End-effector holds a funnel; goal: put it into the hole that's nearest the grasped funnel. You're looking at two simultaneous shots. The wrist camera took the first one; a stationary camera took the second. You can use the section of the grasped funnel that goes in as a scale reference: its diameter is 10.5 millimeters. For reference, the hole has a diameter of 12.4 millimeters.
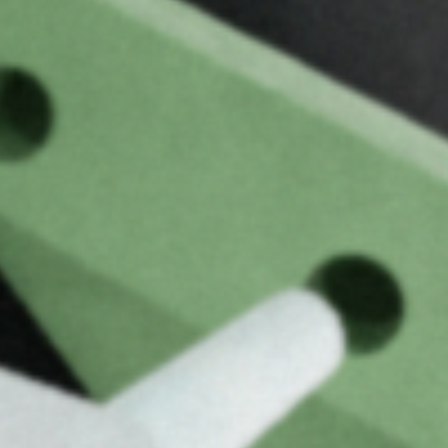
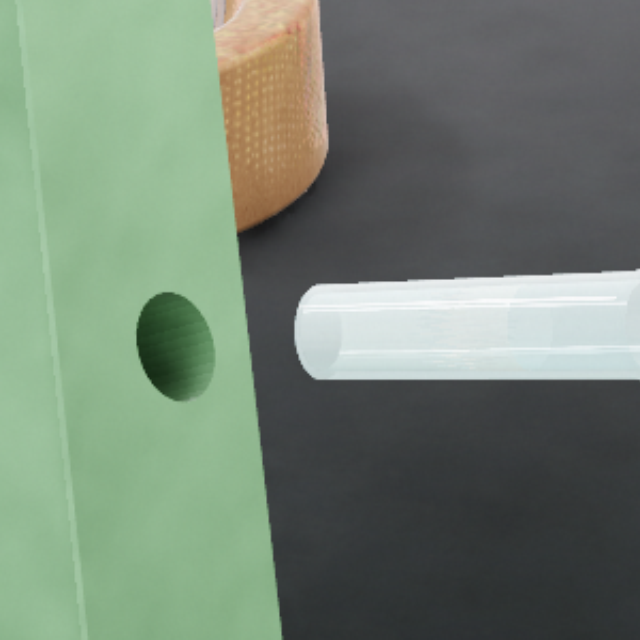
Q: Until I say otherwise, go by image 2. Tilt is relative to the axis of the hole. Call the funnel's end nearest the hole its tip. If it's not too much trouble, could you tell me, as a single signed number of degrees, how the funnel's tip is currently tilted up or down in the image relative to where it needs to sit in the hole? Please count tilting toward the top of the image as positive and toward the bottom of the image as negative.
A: +12°
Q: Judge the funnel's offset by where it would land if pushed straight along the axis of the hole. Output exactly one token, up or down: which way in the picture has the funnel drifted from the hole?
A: down
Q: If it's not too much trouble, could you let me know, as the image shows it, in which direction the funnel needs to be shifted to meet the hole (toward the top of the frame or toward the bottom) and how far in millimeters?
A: Toward the top of the frame, 2.6 mm
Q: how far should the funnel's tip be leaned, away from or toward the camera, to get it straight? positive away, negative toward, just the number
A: +6°
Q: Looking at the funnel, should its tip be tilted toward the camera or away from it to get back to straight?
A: away
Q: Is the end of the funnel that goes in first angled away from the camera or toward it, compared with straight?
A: toward
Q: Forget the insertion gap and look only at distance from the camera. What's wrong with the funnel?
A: Too close to the camera.
